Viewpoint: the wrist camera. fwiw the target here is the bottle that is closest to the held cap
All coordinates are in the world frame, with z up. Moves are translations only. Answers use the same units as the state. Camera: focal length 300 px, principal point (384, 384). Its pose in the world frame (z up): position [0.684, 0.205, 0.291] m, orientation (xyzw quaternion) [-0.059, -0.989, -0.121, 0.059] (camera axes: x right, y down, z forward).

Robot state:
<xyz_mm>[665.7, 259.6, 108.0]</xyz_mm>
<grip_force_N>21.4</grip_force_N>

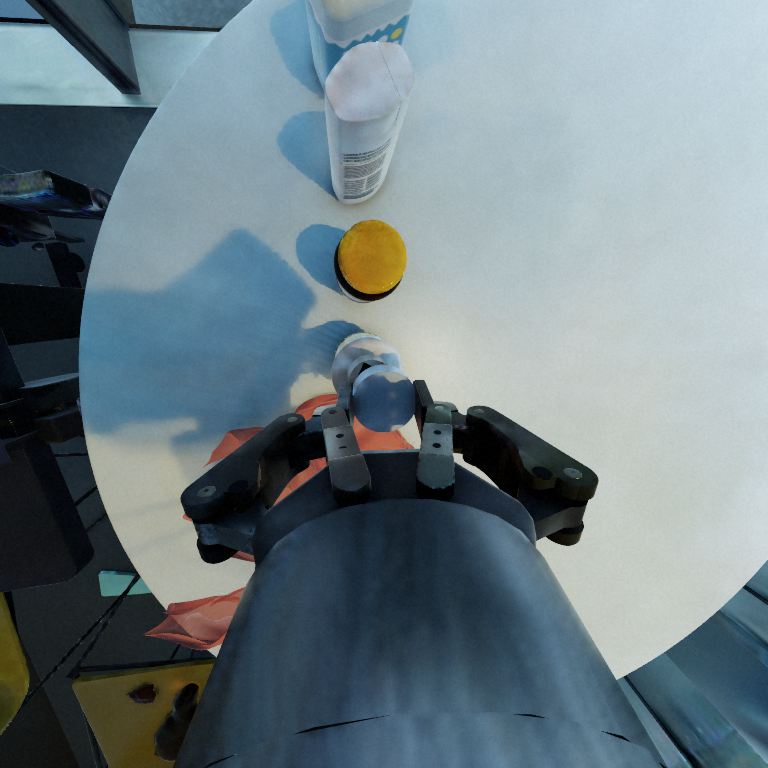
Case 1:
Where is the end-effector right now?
[665.7, 259.6, 108.0]
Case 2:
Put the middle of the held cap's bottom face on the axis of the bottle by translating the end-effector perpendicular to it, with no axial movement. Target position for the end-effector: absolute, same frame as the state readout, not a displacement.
[670.6, 254.1, 108.0]
